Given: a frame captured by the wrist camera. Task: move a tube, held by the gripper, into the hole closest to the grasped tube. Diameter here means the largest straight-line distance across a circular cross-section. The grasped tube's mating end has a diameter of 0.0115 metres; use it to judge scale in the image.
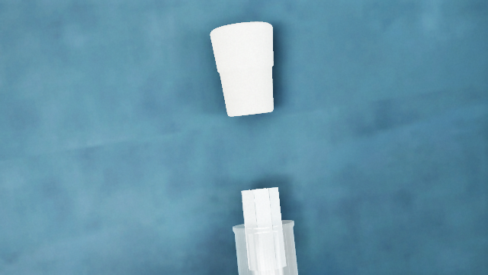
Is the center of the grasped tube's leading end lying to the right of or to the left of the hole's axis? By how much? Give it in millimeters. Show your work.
Leading end at (259, 189), hole at (250, 113)
Gap along the axis ≈ 24.2 mm
Pushed straight in, it lands at (250, 113)
Its miss has a component of 0.0 px to the right
Scale that way ≈ 3.16 px/mm
Offset = 0.0 / 3.16 = 0.0 mm
Answer: 0.0 mm
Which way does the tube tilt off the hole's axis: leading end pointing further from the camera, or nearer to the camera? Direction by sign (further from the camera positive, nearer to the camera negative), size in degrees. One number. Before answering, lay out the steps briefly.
Leading end at (259, 189)
20 mm back along its center line: (265, 252)
If it were straight, that would be at (266, 250)
The difference has a component of 3.5 px nearer to the camera
At about 1.01 px/mm, that's 3.5 / 1.01 = 3.5 mm
Its tail end leans asin(3.5 / 20) = 10° that way, so its leading end points further from the camera
Answer: 10
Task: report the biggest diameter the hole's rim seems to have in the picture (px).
40
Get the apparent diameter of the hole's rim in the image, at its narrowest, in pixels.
1
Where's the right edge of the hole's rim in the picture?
(271, 111)
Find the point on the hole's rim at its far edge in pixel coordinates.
(250, 113)
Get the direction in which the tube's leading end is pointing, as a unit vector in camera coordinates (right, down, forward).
[-0.10, -0.99, 0.11]
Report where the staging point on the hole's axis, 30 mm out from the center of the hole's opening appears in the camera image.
(261, 206)
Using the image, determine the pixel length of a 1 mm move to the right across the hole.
3.2
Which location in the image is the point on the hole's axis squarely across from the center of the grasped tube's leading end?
(259, 189)
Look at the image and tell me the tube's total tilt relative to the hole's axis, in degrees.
10
